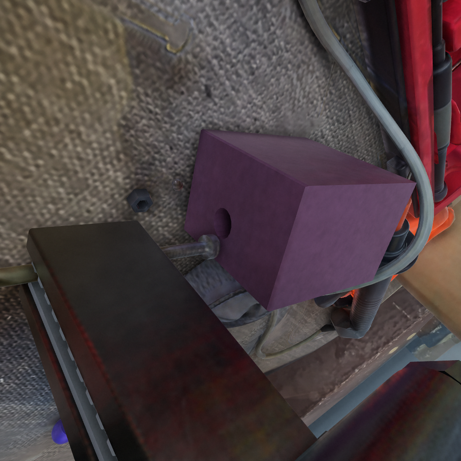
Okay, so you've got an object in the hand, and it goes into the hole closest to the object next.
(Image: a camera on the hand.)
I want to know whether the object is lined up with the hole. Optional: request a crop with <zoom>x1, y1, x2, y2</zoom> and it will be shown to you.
<zoom>150, 180, 270, 300</zoom>
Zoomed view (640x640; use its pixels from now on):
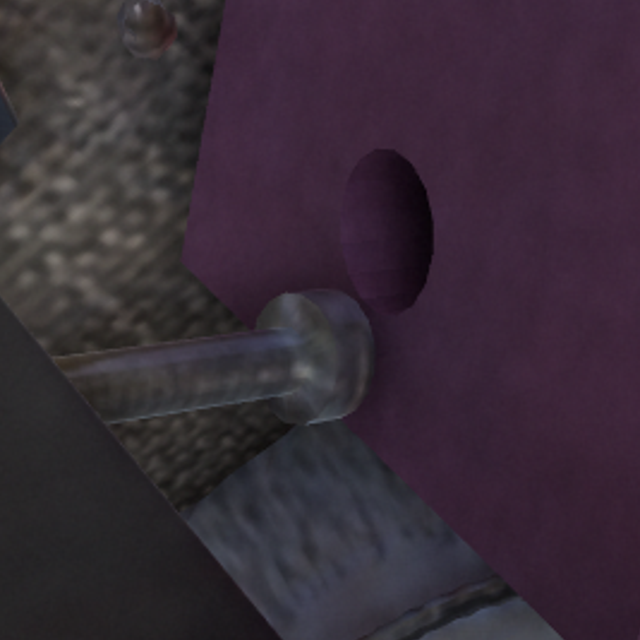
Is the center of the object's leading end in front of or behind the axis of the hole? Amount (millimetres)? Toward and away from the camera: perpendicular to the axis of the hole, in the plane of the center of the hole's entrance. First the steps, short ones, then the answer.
Leading end at x=344, y=351, hole at x=385, y=232
Gap along the axis ≈ 0.6 mm
Pushed straight in, it lands at x=352, y=350
Its miss has a component of 46.9 px away from the viewer
Scale that way ≈ 10.4 px/mm
Offset = 46.9 / 10.4 = 4.5 mm
Answer: Behind, 4.5 mm
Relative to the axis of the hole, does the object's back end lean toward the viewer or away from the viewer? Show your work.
If it were straight, the object would be seen about 57° from end-on
It's seen about 49° from end-on
Its back end leans 57 - 49 = 8° toward the viewer, so its leading end points away from the viewer
Answer: Toward
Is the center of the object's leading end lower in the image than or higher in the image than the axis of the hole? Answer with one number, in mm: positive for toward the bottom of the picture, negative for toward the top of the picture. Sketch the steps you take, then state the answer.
Leading end at x=344, y=351, hole at x=385, y=232
Gap along the axis ≈ 0.6 mm
Pushed straight in, it lands at x=352, y=350
Its miss has a component of 113.0 px toward the bottom of the picture
Scale that way ≈ 18.62 px/mm
Offset = 113.0 / 18.62 = 6.1 mm
Answer: +6.1
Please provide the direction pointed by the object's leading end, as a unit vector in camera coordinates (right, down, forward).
[0.71, -0.08, 0.70]
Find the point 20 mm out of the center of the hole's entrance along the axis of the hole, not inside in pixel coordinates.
x=37, y=267
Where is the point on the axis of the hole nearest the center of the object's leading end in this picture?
x=377, y=233
